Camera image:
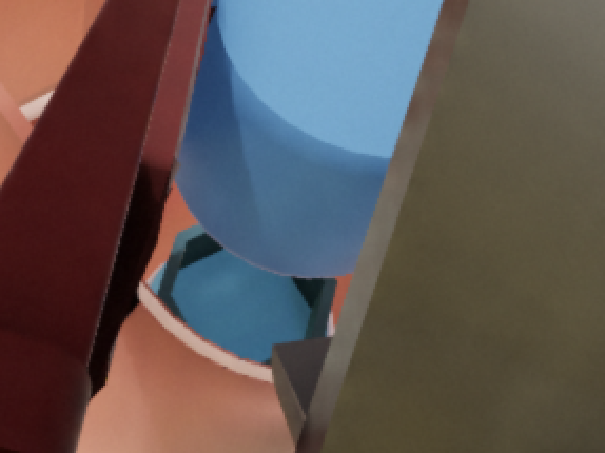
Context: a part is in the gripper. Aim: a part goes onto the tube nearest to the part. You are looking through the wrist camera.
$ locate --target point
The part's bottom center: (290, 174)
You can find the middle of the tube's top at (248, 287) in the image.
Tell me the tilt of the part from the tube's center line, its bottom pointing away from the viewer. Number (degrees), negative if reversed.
-9
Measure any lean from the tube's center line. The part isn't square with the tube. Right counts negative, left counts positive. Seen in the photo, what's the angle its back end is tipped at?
-4°
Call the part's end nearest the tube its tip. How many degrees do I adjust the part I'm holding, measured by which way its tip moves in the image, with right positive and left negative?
4°
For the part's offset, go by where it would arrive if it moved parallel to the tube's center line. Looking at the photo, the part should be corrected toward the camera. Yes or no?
Yes
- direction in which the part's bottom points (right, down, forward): [-0.28, 0.60, 0.75]
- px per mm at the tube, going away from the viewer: 8.0
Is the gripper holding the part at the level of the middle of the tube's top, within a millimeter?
no
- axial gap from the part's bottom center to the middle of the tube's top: 22.9 mm
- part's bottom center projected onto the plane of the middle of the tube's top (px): (255, 269)
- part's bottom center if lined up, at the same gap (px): (283, 194)
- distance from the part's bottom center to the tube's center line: 2.4 mm
